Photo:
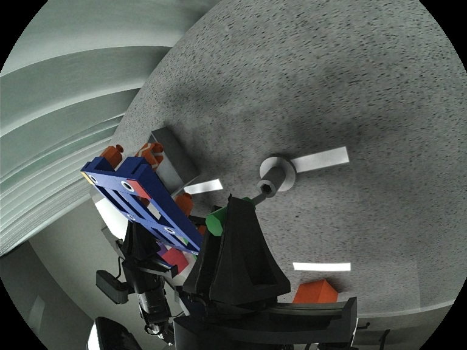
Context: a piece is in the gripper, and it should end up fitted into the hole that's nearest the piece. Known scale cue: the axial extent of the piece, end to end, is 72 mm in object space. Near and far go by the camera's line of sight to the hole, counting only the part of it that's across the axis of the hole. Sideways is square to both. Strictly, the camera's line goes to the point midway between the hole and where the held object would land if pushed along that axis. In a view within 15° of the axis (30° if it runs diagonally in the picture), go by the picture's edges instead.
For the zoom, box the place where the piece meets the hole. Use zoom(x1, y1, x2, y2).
zoom(220, 160, 320, 260)
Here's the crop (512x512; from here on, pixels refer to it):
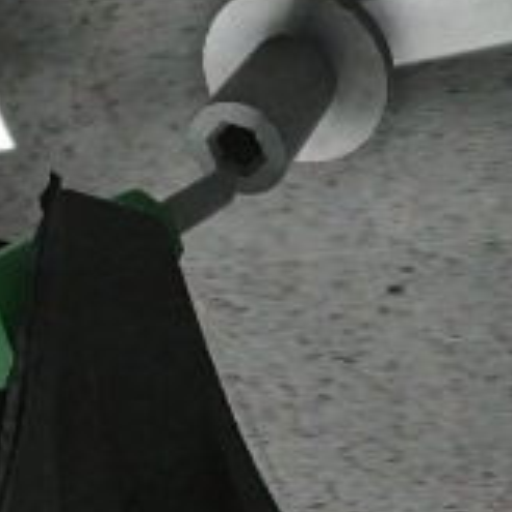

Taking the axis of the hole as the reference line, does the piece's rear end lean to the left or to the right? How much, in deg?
Left, 12°

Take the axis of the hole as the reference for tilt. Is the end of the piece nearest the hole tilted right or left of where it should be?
right

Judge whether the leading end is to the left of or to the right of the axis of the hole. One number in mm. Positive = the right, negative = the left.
3

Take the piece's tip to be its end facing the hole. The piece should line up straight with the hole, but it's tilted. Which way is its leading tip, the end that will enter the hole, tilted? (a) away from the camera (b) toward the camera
a

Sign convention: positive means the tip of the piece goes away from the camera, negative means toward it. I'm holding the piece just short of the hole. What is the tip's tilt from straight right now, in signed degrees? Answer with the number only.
7
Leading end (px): (235, 179)
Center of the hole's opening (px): (236, 149)
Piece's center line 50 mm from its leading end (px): (71, 277)
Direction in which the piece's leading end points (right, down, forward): [0.63, -0.21, 0.75]
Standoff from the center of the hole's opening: 10 mm
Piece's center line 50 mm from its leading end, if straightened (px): (104, 345)
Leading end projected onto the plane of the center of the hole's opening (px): (254, 154)
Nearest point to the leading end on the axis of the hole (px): (217, 173)
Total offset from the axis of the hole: 4 mm
